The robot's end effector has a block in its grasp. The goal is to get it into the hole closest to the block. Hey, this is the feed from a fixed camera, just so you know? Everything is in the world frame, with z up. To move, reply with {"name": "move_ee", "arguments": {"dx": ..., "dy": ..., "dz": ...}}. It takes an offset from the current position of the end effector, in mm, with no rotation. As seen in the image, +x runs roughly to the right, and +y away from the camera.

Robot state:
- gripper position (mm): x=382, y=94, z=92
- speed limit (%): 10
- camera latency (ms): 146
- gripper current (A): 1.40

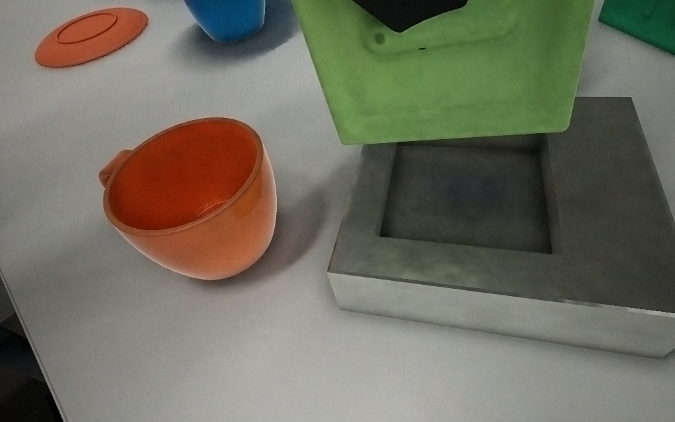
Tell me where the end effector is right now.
x=382, y=94, z=92
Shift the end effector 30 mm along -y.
{"name": "move_ee", "arguments": {"dx": 0, "dy": -30, "dz": 0}}
